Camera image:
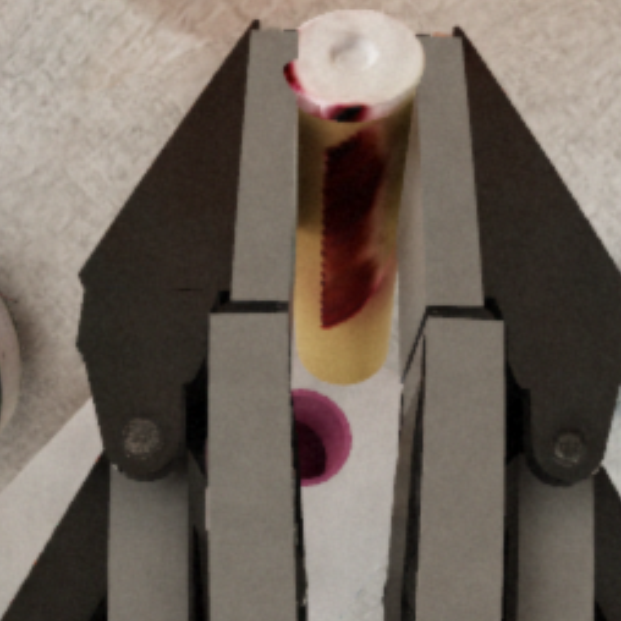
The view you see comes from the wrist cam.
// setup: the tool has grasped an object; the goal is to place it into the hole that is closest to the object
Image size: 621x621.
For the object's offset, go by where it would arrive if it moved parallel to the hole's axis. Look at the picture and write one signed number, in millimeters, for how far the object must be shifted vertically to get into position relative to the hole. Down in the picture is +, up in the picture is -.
+8 mm
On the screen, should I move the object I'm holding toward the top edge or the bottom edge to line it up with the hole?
bottom
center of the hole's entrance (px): (302, 437)
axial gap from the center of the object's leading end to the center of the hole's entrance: 35 mm
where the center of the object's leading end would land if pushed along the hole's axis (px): (304, 402)
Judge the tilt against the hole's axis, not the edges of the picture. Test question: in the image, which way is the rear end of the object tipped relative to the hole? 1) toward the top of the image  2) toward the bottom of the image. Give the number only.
1
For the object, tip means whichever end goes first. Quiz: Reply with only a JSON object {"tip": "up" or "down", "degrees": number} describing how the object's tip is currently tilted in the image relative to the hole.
{"tip": "down", "degrees": 8}
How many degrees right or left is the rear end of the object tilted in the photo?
13° left.
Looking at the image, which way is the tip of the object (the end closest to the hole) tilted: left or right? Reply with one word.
right
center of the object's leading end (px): (342, 345)
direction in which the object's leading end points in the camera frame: [0.00, 0.61, 0.79]
